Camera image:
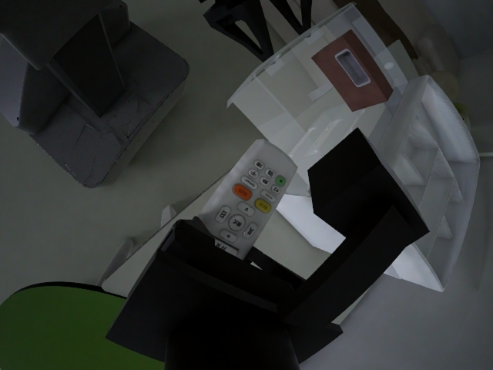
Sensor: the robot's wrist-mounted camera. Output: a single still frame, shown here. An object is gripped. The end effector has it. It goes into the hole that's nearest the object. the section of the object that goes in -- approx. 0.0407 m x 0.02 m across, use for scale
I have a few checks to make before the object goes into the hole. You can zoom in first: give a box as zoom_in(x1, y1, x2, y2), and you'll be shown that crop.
zoom_in(140, 0, 420, 280)
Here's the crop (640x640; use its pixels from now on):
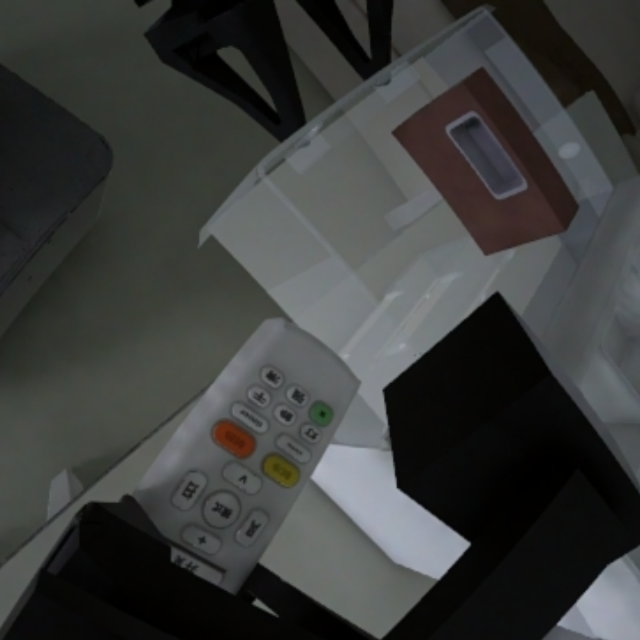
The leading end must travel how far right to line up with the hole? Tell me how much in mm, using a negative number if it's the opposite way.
-0.4
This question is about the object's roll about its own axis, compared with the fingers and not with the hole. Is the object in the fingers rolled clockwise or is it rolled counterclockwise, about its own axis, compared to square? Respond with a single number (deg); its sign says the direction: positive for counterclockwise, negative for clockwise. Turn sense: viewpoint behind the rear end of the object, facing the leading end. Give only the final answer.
-1.8
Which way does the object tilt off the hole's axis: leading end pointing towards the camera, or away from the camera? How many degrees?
towards, 10.6°
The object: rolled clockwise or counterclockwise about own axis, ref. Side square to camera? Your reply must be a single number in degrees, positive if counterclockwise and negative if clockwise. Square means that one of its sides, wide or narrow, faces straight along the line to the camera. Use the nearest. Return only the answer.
-21.5
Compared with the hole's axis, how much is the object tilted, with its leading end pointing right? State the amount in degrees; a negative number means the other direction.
-8.4
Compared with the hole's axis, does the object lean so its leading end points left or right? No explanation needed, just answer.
left
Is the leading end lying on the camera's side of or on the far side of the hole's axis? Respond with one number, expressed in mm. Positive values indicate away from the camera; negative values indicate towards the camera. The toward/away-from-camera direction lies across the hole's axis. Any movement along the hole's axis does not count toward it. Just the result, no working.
-0.5
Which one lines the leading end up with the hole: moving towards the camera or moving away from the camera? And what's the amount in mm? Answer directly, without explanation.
away, 0.5 mm
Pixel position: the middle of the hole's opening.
(486, 156)
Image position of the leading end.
(317, 345)
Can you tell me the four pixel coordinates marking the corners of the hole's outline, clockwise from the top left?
(447, 131), (475, 114), (525, 184), (495, 196)
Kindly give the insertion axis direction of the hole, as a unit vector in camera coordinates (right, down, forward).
[0.65, -0.72, 0.23]
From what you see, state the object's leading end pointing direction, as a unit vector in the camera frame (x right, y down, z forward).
[0.56, -0.83, 0.04]
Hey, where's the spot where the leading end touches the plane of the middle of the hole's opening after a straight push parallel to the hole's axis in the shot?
(487, 156)
